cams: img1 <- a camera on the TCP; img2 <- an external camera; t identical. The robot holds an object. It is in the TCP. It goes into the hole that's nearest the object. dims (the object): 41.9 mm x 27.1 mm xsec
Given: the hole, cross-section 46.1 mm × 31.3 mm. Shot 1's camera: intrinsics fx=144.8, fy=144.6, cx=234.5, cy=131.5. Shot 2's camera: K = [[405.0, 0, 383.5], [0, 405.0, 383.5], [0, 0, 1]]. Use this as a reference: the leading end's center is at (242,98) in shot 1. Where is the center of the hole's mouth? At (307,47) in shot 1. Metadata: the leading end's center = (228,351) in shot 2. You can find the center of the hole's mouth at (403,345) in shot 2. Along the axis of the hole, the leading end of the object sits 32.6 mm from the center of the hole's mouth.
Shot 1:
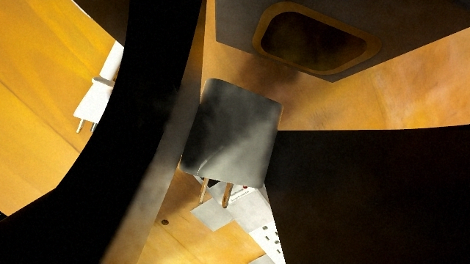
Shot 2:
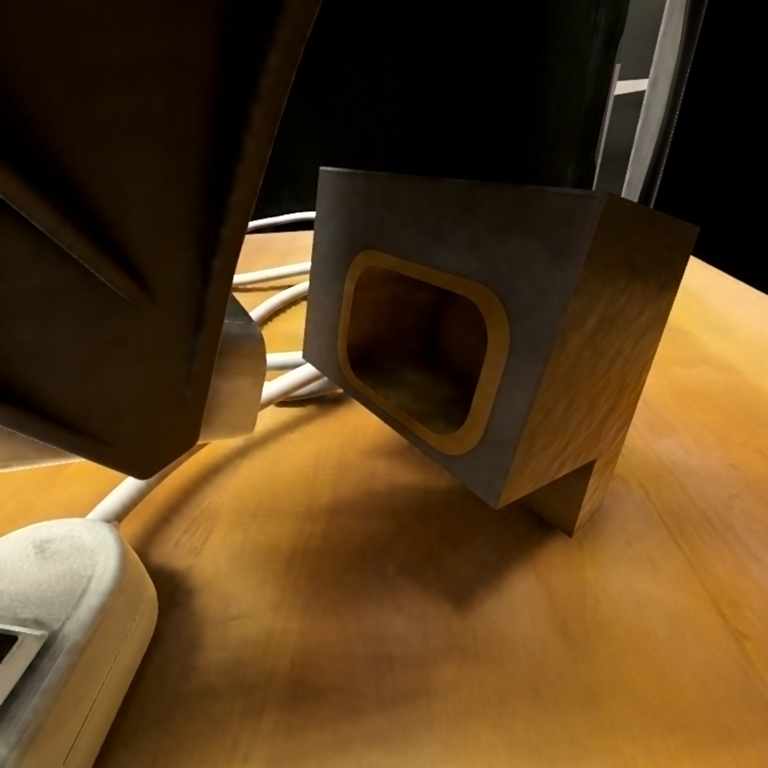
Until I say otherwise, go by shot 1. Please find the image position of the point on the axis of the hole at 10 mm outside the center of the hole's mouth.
(302,66)
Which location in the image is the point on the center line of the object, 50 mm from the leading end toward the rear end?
(216,190)
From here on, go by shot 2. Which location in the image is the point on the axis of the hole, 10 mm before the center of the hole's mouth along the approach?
(369,347)
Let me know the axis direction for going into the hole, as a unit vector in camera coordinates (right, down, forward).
[0.78, -0.12, 0.62]
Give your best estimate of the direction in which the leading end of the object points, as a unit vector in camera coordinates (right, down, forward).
[0.77, -0.06, 0.63]
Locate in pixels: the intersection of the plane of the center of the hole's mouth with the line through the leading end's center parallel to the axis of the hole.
(344,342)
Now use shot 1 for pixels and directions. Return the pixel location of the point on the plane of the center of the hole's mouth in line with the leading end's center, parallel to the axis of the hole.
(258,41)
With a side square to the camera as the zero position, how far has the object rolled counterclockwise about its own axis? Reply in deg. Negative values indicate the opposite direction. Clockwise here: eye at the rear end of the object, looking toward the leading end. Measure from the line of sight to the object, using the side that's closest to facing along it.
-14
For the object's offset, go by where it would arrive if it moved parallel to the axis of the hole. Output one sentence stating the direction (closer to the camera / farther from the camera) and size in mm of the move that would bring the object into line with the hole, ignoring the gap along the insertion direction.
Move it 1.4 mm closer to the camera.
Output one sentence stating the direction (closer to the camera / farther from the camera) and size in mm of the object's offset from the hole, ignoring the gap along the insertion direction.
The object is 1.4 mm farther from the camera.
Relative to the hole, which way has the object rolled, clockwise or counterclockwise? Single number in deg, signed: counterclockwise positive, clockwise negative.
-8
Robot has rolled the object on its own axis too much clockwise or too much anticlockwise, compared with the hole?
clockwise
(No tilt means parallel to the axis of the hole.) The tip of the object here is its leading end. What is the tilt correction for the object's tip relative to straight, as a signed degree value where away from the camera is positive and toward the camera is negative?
-4°
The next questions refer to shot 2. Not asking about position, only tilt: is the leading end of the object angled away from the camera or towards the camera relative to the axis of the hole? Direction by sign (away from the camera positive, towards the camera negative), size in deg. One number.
+1
